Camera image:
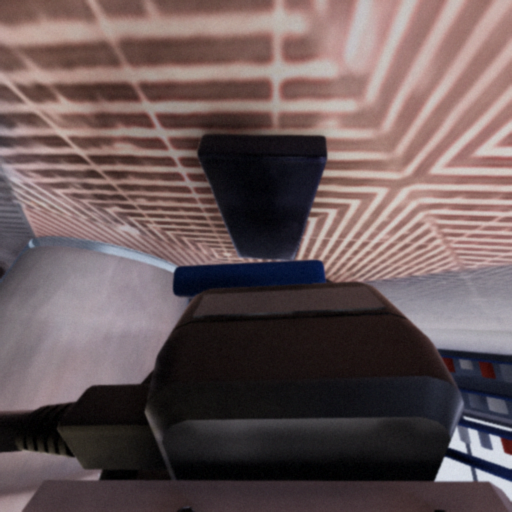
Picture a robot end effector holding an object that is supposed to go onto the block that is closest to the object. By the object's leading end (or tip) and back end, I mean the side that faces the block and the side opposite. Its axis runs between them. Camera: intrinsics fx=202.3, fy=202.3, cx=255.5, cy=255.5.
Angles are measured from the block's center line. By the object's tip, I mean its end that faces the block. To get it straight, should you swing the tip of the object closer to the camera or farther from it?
farther

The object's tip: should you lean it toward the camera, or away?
away

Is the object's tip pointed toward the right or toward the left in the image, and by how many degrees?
Toward the left, 8°

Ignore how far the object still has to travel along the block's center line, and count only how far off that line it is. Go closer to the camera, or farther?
Farther.

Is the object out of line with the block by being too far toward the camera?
Yes
